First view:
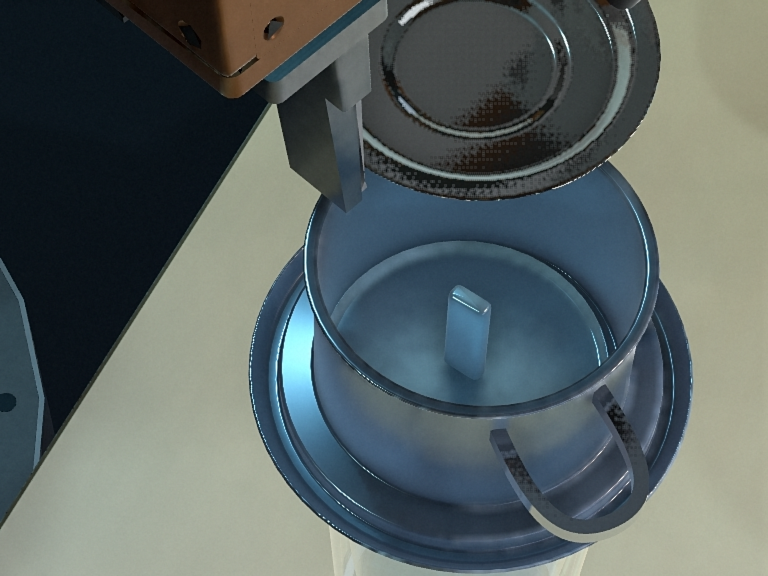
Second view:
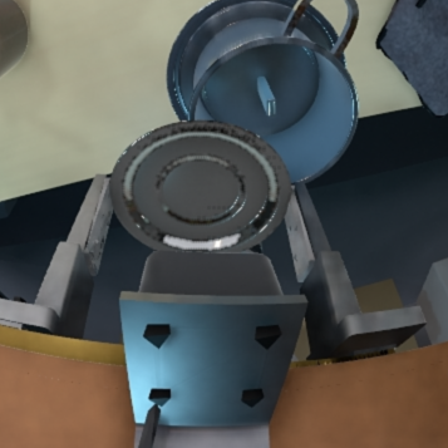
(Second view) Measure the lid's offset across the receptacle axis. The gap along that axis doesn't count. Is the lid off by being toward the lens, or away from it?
Away from the lens, 22.1 mm.
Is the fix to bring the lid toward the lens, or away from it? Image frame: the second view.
Toward the lens, 22.1 mm.
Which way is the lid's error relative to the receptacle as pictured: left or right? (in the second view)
Left
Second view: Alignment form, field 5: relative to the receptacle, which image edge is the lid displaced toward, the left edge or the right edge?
Left edge
